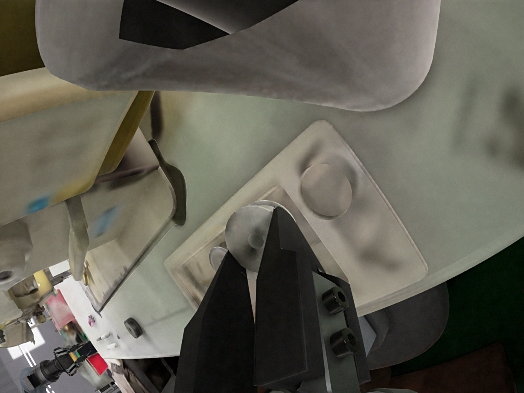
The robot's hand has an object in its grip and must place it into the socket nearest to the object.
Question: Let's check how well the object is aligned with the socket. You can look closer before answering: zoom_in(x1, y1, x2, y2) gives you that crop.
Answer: zoom_in(230, 70, 410, 250)
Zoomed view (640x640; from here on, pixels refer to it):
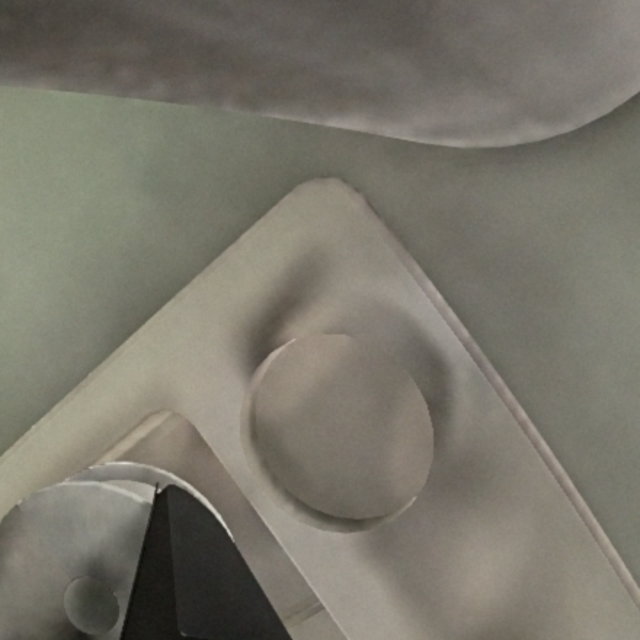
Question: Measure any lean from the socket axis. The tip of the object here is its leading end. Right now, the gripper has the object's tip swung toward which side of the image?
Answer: Left
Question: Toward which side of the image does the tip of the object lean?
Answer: Left
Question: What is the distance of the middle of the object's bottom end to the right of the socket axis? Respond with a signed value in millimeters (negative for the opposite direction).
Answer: -10.7
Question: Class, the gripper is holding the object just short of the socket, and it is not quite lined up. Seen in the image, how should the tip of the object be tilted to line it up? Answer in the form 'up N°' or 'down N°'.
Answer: up 7°
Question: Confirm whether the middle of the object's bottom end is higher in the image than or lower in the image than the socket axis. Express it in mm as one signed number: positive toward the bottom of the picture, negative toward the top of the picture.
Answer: 8.2
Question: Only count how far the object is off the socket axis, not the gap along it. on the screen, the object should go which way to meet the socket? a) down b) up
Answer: b
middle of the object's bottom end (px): (131, 575)
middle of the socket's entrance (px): (333, 436)
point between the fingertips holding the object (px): (94, 576)
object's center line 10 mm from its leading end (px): (92, 604)
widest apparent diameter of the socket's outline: 208 px
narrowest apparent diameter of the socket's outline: 187 px
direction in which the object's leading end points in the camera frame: [0.41, -0.18, 0.89]
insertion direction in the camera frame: [0.52, -0.28, 0.81]
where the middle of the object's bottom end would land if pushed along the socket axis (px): (256, 479)
